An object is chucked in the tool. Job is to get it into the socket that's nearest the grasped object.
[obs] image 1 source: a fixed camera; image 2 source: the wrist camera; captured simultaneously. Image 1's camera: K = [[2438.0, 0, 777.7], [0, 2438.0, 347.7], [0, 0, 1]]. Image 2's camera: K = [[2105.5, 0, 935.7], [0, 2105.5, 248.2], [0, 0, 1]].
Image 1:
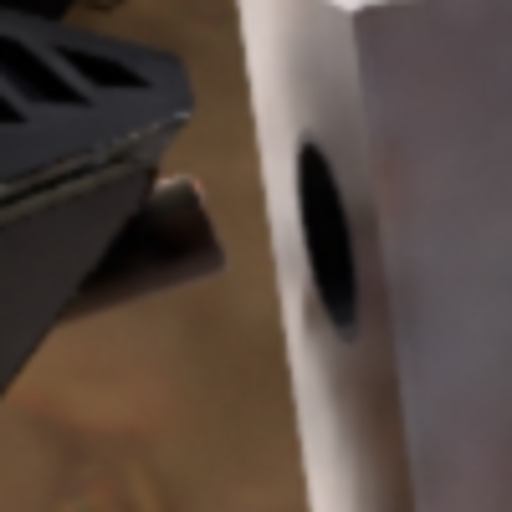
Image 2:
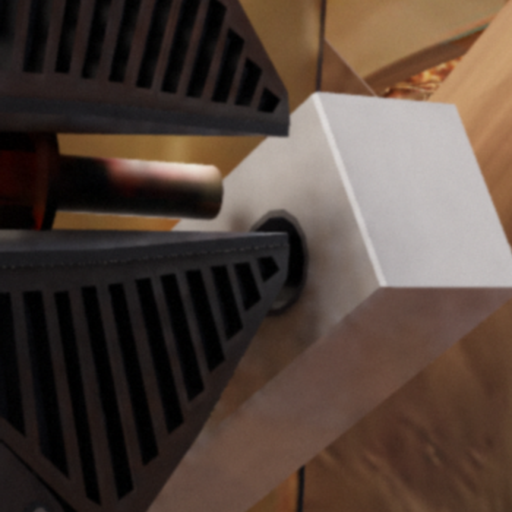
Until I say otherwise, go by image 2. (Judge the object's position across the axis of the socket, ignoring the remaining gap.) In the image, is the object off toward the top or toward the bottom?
Top
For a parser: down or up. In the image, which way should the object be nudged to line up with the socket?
down
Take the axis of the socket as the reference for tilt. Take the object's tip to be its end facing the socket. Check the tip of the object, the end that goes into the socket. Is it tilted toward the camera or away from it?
Toward the camera
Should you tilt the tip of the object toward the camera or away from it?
away
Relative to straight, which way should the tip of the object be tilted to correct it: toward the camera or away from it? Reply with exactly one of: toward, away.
away
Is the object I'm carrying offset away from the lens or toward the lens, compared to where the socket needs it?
It's offset away from the lens.
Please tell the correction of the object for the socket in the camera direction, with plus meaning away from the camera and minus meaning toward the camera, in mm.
-4.5 mm
